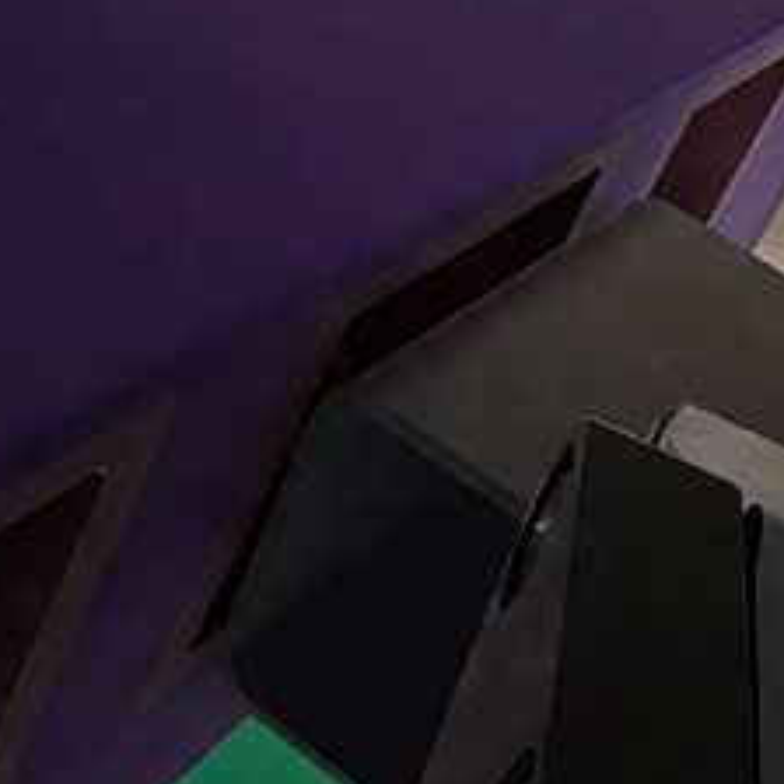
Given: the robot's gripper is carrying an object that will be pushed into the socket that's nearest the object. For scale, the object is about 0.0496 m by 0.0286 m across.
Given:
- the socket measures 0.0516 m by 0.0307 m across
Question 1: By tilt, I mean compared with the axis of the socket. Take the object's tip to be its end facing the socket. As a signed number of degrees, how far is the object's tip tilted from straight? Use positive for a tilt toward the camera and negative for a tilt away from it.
-4°

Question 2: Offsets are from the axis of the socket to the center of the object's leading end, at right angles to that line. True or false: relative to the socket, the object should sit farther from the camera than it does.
True

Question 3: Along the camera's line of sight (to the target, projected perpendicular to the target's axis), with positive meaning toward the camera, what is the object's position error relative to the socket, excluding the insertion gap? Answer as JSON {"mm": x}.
{"mm": 5.0}
